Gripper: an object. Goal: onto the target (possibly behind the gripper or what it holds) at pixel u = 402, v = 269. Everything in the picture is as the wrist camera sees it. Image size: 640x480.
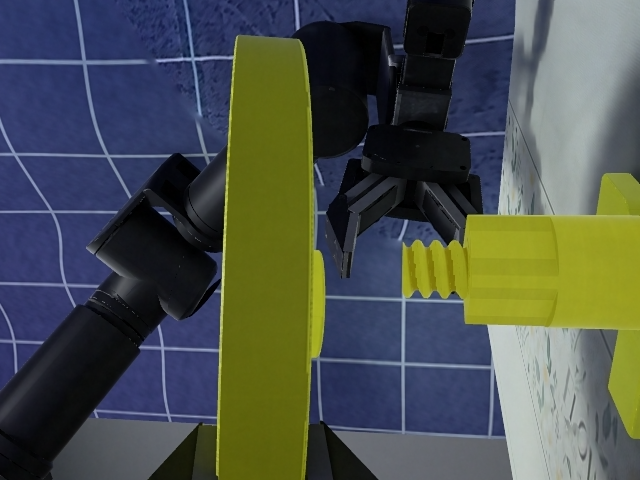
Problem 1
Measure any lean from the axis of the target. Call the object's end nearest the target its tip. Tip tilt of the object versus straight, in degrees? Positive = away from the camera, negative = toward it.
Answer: +15°
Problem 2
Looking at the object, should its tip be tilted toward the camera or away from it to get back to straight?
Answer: toward
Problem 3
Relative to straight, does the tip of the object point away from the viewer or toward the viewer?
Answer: away
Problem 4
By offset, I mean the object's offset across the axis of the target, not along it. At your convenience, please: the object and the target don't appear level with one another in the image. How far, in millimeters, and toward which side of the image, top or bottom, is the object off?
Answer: Toward the bottom, 14 mm
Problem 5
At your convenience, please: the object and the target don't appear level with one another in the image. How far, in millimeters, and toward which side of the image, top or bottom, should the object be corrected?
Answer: Toward the top, 14 mm
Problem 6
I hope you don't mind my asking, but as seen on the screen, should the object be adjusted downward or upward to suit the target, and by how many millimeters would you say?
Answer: Upward, 14 mm
